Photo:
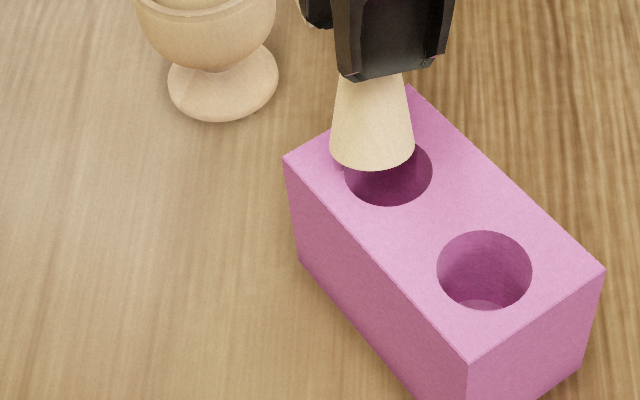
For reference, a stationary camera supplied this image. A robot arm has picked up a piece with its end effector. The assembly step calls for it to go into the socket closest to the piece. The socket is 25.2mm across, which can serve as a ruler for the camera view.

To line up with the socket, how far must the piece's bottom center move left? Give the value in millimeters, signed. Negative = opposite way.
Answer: -4.3

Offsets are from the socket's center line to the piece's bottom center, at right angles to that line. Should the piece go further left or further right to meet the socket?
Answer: right

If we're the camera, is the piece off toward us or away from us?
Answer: away from us

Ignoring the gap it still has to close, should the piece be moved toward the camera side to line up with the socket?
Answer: Yes

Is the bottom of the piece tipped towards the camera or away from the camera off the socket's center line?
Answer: towards

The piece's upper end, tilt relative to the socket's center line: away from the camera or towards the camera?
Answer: away

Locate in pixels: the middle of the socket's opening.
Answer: (388, 170)

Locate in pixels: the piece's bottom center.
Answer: (371, 145)

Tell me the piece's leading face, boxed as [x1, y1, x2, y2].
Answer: [329, 121, 414, 171]

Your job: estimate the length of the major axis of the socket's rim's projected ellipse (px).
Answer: 89

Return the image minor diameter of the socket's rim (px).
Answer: 69

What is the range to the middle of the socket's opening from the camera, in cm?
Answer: 29.9 cm

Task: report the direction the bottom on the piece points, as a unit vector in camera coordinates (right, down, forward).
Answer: [0.05, 0.78, 0.63]

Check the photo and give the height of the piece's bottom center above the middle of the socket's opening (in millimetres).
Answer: 4.4

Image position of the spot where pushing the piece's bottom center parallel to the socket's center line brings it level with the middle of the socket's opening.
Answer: (372, 155)

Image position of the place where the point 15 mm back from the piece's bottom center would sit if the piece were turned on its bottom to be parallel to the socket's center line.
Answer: (369, 110)
